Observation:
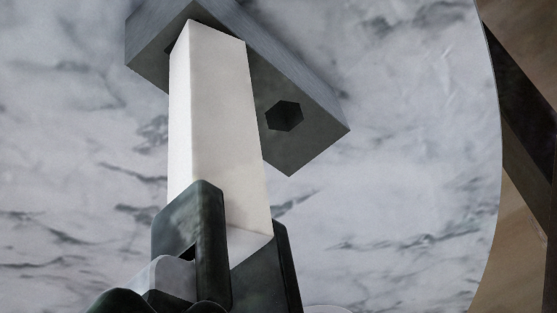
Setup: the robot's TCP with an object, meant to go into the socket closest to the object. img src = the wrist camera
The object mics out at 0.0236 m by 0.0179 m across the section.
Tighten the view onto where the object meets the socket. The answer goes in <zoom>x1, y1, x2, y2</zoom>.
<zoom>100, 0, 340, 240</zoom>
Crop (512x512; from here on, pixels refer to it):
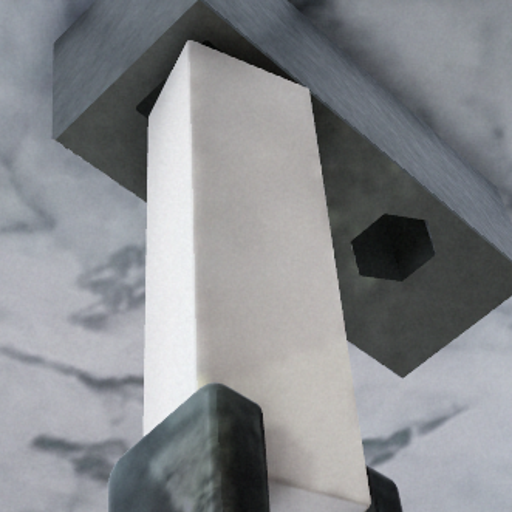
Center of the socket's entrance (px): (220, 113)
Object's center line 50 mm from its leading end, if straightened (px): (259, 285)
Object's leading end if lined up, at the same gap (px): (221, 121)
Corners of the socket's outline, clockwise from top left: (133, 108), (206, 38), (304, 118), (233, 182)
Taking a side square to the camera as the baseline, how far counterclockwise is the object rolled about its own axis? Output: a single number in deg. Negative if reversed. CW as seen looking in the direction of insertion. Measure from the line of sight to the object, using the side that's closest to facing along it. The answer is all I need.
-28.4
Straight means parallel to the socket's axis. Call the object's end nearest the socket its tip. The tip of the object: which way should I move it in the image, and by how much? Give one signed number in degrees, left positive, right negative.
3.1°
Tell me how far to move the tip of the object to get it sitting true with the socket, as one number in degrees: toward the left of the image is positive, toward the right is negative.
3.1°
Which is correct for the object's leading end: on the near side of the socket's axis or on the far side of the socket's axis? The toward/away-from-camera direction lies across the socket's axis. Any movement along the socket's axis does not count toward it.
Near side
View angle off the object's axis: 32.9°
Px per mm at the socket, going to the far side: 4.7
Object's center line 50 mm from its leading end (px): (241, 288)
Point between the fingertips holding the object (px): (254, 468)
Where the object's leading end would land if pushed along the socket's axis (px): (227, 95)
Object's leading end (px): (228, 102)
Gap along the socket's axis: 3 mm
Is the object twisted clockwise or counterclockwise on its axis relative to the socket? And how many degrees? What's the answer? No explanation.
Counterclockwise, 18.5°
